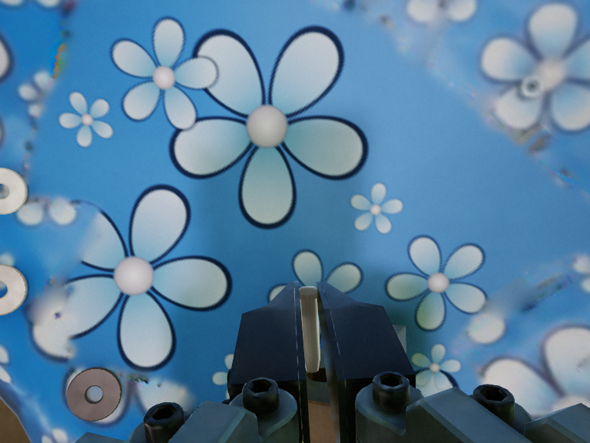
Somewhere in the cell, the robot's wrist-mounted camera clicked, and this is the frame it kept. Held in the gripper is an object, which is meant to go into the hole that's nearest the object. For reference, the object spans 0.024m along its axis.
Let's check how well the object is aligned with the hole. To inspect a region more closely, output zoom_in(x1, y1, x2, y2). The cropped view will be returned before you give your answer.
zoom_in(230, 240, 380, 390)
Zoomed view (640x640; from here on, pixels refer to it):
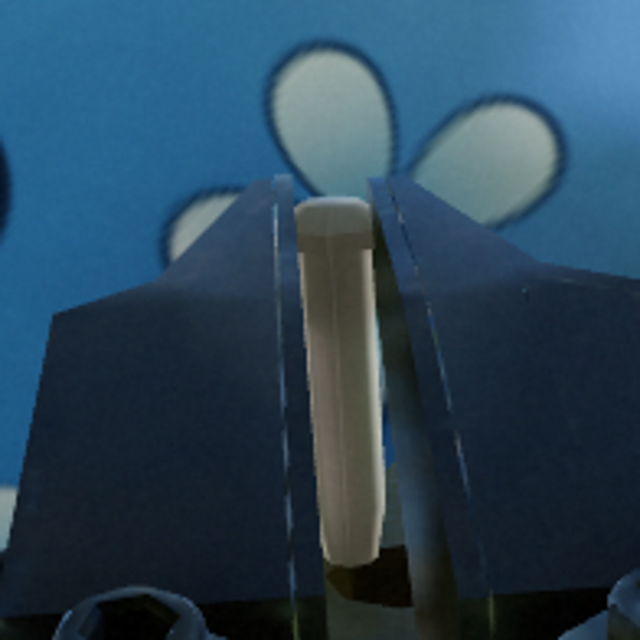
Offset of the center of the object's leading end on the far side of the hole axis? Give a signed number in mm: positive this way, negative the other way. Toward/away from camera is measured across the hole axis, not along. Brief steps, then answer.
Leading end at (351, 556), hole at (402, 575)
Gap along the axis ≈ 0.1 mm
Pushed straight in, it lands at (351, 559)
Its miss has a component of 17.9 px away from the camera
Scale that way ≈ 6.21 px/mm
Offset = 17.9 / 6.21 = 2.9 mm
Final answer: 2.9
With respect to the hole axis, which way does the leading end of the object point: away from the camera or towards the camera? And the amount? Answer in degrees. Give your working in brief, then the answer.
Leading end at (351, 556)
20 mm back along its center line: (334, 256)
If it were straight, that would be at (339, 257)
The difference has a component of 1.0 px away from the camera
At about 3.86 px/mm, that's 1.0 / 3.86 = 0.3 mm
Its tail end leans asin(0.3 / 20) = 1° that way, so its leading end points towards the camera
Final answer: 1° towards
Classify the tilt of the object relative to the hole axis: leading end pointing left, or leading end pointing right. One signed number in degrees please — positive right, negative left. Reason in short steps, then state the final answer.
Leading end at (351, 556)
20 mm back along its center line: (334, 256)
If it were straight, that would be at (339, 257)
The difference has a component of 5.0 px left
At about 15.35 px/mm, that's 5.0 / 15.35 = 0.3 mm
Its tail end leans asin(0.3 / 20) = 1° that way, so its leading end points right
Final answer: 1
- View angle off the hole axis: 67°
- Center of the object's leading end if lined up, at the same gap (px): (402, 573)
